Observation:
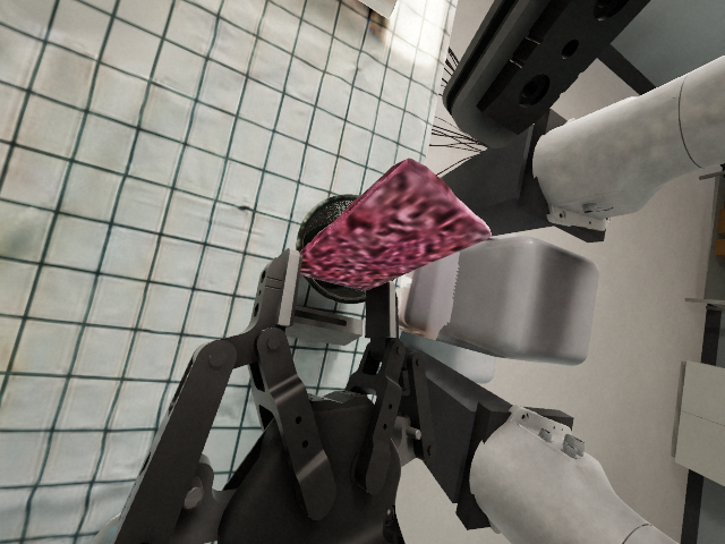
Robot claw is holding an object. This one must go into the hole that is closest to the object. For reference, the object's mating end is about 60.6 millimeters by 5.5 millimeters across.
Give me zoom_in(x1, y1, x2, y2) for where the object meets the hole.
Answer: zoom_in(160, 50, 530, 420)
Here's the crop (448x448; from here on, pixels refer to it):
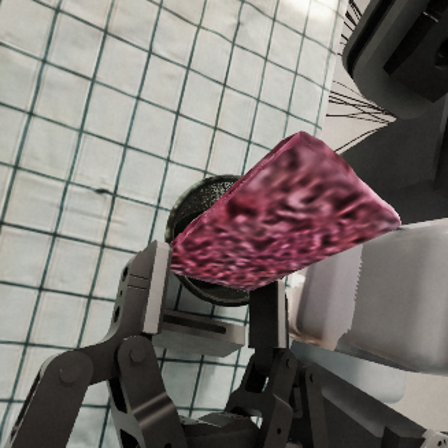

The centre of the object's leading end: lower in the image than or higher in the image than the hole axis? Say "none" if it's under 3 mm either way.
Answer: lower

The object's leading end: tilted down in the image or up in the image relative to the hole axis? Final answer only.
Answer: up

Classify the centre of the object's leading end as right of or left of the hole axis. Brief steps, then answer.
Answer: Leading end at [206, 278], hole at [192, 323]
Gap along the axis ≈ 86.4 mm
Pushed straight in, it lands at [162, 331]
Its miss has a component of 28.3 px left
Scale that way ≈ 1.24 px/mm
Offset = 28.3 / 1.24 = 22.8 mm
Final answer: left

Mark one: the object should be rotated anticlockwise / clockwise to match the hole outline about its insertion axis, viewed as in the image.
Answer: clockwise
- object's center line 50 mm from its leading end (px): [270, 239]
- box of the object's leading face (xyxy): [154, 261, 247, 291]
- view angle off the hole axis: 29 degrees
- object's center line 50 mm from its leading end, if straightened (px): [253, 219]
